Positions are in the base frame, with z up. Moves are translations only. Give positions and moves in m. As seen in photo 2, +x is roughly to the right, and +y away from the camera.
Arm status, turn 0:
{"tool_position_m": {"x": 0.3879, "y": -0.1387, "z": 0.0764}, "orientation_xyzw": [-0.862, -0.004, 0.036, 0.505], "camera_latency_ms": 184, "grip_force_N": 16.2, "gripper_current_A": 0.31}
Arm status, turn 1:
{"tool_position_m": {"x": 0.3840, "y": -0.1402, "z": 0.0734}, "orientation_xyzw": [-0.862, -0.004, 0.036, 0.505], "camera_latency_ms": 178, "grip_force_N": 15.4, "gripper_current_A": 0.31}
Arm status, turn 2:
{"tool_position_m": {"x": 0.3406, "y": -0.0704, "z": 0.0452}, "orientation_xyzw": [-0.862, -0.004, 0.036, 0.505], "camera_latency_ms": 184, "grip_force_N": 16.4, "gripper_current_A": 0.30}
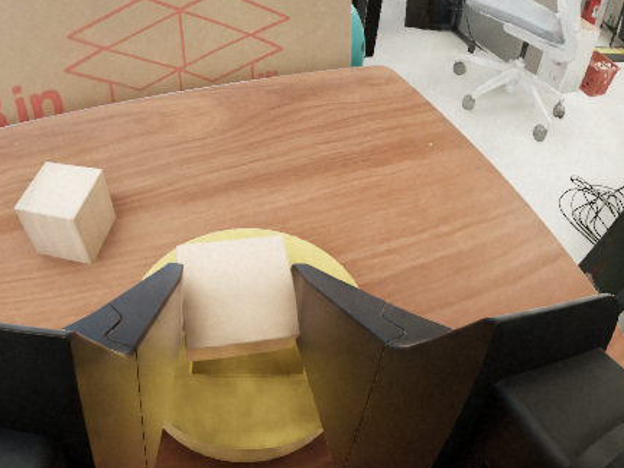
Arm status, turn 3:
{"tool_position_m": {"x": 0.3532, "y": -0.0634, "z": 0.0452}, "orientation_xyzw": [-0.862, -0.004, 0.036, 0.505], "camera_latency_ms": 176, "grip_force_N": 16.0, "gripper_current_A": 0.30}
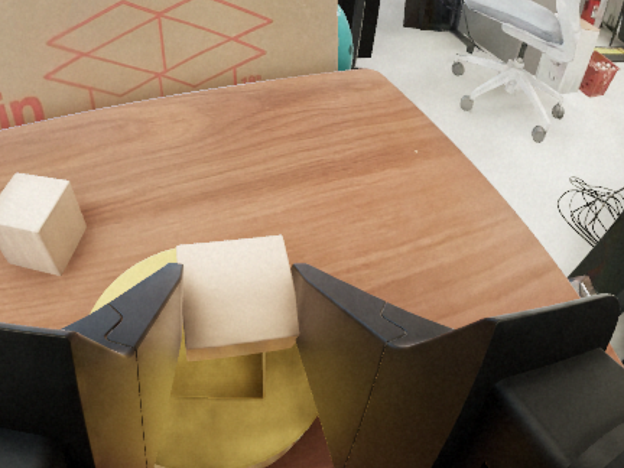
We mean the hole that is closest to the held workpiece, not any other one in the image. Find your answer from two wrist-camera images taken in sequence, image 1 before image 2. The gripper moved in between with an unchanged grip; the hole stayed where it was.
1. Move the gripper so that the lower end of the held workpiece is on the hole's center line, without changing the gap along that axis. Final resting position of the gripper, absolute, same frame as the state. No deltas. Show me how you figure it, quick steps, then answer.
Now at {"x": 0.3532, "y": -0.0634, "z": 0.0452}
Move by {"x": -0.0075, "y": -0.0075, "z": 0.0000}
x: 0.3532 - 0.0075 = 0.3457
y: -0.0634 - 0.0075 = -0.0709
z: 0.0452 + 0.0000 = 0.0452
Final answer: {"x": 0.3457, "y": -0.0709, "z": 0.0452}
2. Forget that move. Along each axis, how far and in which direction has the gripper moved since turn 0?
{"x": -0.0347, "y": 0.0753, "z": -0.0312}
